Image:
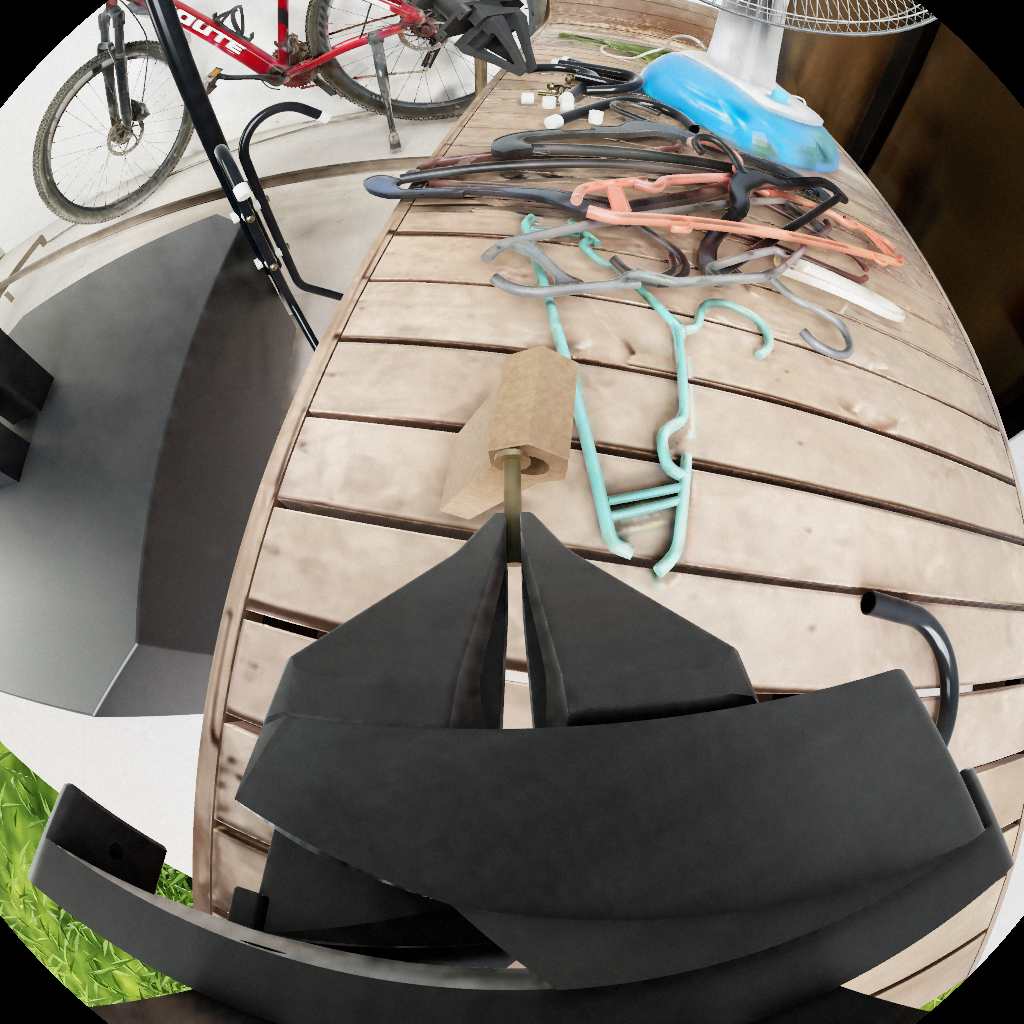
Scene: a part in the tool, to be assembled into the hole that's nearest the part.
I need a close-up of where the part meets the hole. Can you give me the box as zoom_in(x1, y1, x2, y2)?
zoom_in(370, 390, 590, 610)
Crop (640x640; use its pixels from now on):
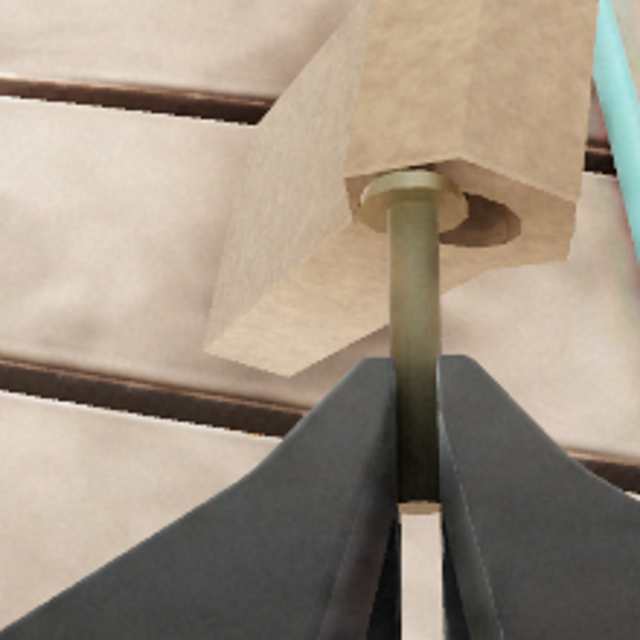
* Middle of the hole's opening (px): [460, 220]
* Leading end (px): [412, 184]
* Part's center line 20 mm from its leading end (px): [416, 386]
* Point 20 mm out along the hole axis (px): [432, 412]
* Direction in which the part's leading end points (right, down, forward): [-0.02, -0.93, 0.36]
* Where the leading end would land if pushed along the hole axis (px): [413, 178]
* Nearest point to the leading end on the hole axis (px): [459, 226]
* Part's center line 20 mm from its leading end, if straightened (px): [379, 385]
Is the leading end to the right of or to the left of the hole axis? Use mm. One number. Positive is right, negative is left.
-5.1
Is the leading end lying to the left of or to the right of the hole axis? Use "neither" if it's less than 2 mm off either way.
Left
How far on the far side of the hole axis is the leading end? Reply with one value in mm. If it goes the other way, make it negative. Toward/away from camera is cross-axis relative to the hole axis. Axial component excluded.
-7.5
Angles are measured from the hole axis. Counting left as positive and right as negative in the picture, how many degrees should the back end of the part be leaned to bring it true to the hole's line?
9°
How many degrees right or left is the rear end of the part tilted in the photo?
9° right.
